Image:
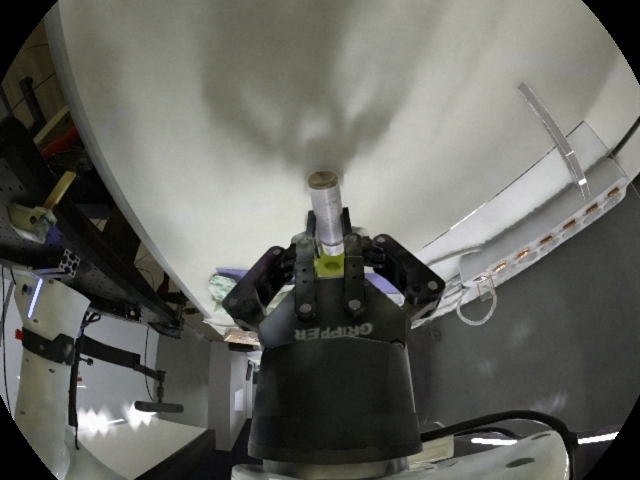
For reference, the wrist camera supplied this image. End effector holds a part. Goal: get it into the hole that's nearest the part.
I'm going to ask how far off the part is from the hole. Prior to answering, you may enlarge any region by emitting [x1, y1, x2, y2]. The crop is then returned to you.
[280, 160, 410, 290]
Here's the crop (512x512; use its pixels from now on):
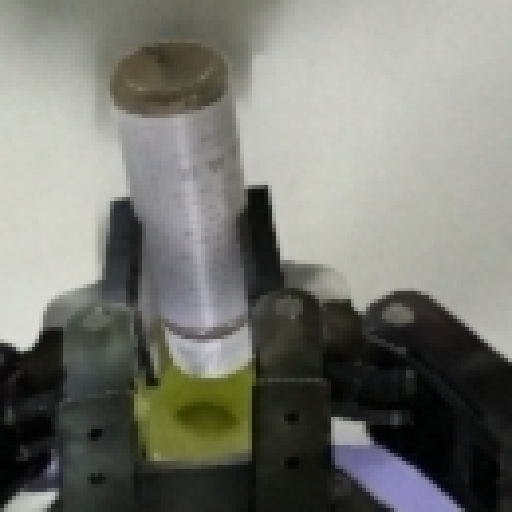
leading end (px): [213, 347]
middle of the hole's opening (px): [208, 390]
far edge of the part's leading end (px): [217, 316]
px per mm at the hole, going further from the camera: 3.4
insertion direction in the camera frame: [0.01, 0.52, 0.85]
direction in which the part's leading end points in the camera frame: [0.15, 0.71, 0.69]
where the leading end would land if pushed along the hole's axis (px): [209, 390]
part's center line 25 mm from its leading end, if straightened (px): [218, 289]

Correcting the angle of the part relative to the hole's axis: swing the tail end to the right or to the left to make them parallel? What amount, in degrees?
9 degrees right

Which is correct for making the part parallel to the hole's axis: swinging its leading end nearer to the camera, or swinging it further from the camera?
further

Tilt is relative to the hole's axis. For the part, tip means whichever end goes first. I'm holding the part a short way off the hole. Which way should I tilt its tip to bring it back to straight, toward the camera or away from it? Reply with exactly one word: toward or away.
away
